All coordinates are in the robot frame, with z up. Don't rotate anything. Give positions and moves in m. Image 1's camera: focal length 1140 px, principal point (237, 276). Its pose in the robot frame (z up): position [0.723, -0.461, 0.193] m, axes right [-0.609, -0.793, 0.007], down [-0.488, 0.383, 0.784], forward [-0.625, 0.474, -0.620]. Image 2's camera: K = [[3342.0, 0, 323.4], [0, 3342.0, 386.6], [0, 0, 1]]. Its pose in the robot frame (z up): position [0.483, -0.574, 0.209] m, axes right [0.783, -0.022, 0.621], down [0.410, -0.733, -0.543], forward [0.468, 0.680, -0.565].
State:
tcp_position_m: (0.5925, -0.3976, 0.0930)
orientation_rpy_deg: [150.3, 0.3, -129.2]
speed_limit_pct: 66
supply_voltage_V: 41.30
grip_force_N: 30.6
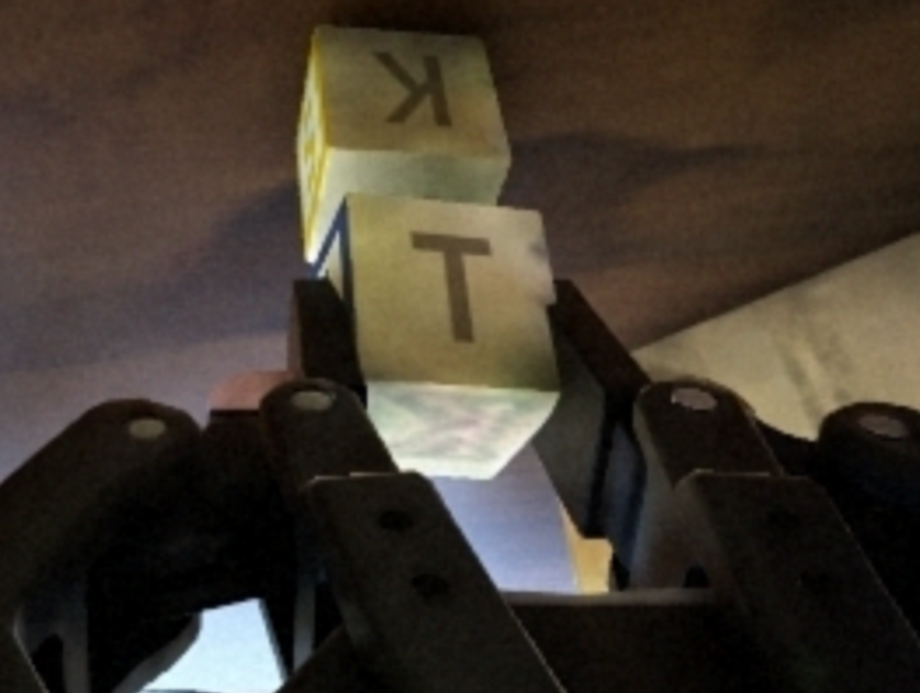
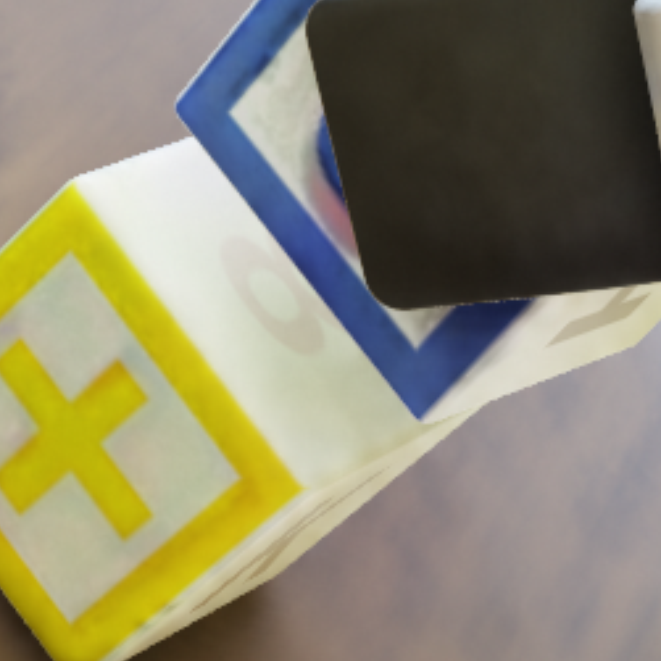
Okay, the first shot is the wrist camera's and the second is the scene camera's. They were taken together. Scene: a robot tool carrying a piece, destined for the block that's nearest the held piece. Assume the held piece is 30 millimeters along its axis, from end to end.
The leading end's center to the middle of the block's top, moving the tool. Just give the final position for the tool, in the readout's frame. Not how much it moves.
(0.5906, -0.3960, 0.0826)

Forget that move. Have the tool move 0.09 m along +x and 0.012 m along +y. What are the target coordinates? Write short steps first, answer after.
Now at (0.5925, -0.3976, 0.0930)
Move by (0.0900, 0.0120, 0.0000)
x: 0.5925 + 0.0900 = 0.6825
y: -0.3976 + 0.0120 = -0.3856
z: 0.0930 + 0.0000 = 0.0930
Final answer: (0.6825, -0.3856, 0.0930)
